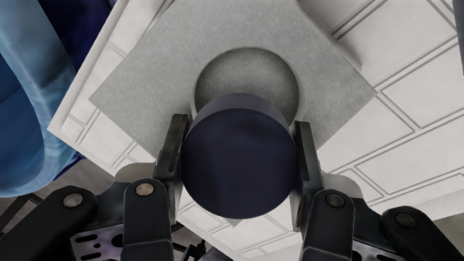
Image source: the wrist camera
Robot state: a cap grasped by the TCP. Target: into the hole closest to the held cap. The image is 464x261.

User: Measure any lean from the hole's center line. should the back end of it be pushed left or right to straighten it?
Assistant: right

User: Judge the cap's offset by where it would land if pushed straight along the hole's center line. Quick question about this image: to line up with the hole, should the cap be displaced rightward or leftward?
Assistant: It should be displaced rightward.

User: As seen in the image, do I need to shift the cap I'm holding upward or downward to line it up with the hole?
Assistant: upward

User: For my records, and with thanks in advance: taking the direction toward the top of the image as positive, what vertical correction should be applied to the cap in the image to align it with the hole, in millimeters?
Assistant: +15.5 mm

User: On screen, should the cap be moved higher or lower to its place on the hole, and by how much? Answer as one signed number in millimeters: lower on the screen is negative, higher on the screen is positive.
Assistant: +15.5 mm

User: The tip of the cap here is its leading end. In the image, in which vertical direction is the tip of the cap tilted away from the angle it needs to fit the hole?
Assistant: Up
